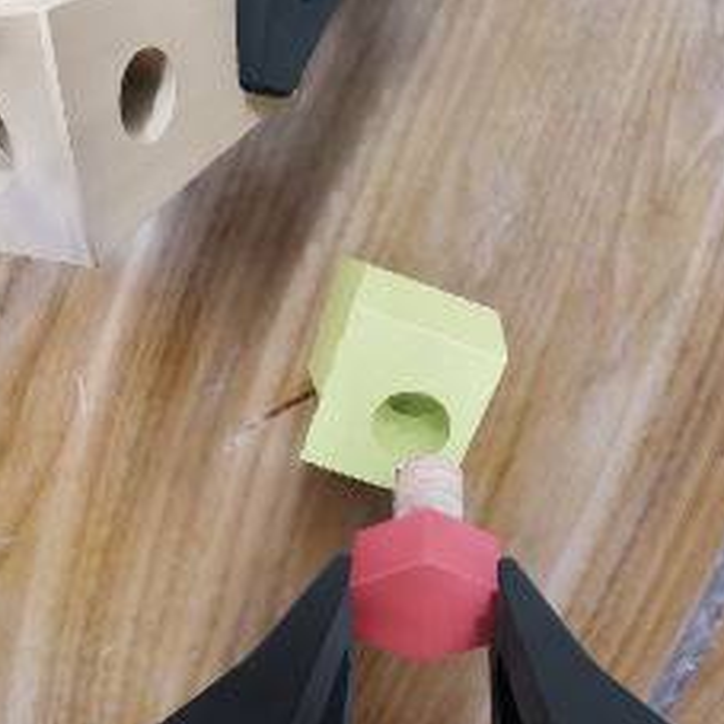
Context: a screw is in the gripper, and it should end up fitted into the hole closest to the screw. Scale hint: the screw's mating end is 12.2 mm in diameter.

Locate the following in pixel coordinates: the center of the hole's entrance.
(411, 426)

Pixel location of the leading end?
(429, 474)

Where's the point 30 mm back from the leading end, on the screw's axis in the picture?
(425, 601)

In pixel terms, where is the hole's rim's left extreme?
(371, 424)

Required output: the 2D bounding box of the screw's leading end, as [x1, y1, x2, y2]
[396, 448, 462, 498]

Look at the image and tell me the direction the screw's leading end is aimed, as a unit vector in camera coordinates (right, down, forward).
[0.00, -0.51, 0.86]

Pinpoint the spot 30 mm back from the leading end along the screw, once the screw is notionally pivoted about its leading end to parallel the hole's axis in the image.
(426, 582)

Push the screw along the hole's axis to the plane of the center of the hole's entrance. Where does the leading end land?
(430, 426)

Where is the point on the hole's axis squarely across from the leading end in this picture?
(407, 475)

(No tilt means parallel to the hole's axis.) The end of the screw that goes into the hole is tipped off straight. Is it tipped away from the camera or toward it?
toward

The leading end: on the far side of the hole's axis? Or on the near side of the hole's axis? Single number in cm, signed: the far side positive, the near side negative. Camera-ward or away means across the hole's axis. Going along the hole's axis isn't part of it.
0.0

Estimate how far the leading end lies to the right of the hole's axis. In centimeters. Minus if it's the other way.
0.4

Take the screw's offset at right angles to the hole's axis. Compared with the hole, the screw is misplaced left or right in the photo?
Right

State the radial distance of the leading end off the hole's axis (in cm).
0.4 cm
